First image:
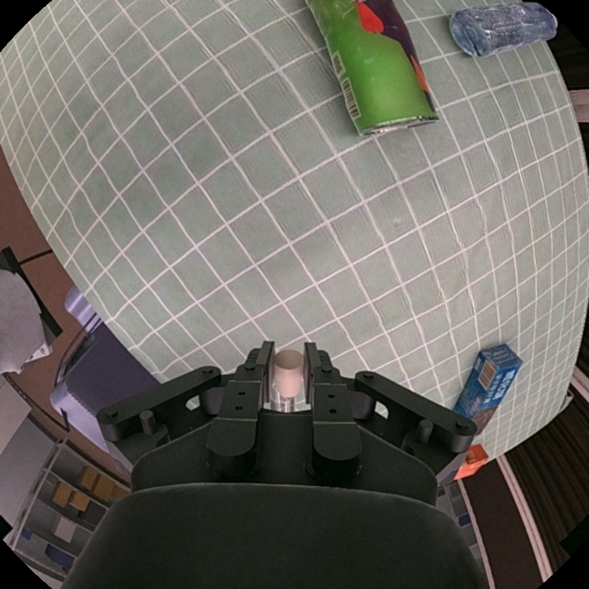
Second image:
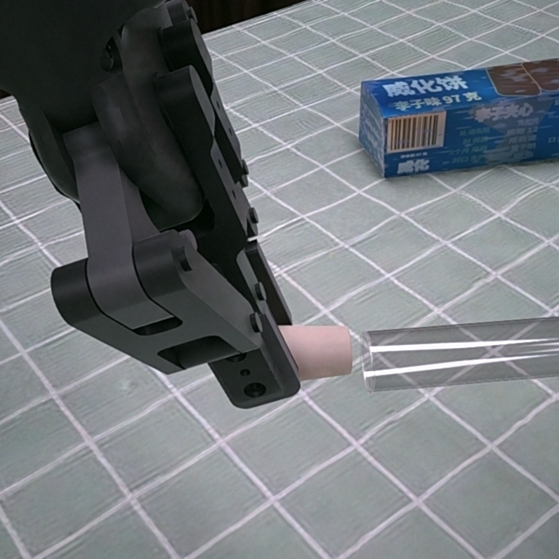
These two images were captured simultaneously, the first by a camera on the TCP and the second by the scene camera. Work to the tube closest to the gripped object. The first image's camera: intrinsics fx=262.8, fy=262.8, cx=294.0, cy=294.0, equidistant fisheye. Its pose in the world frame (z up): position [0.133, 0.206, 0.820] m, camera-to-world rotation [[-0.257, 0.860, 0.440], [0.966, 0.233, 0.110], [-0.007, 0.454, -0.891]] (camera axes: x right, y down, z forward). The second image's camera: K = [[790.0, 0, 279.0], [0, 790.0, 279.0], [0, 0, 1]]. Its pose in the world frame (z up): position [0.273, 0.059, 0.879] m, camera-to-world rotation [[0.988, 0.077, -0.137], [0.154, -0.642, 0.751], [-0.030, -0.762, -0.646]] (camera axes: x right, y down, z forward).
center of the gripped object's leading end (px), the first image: (288, 389)
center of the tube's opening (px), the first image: (282, 391)
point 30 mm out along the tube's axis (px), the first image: (281, 359)
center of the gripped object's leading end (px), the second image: (349, 350)
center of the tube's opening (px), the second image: (365, 362)
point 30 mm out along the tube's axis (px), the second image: (270, 369)
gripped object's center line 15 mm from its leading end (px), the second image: (302, 353)
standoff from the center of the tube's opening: 4.5 mm
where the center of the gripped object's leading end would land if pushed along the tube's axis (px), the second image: (363, 348)
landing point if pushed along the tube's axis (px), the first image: (288, 393)
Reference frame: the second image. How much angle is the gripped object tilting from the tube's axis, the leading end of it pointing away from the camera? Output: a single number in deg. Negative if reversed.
-0.5
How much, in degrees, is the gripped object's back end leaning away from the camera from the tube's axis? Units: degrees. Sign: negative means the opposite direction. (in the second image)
0.5
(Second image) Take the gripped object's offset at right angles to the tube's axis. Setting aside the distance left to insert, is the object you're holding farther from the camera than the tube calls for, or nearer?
Farther
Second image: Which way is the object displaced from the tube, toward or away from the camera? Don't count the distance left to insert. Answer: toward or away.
away
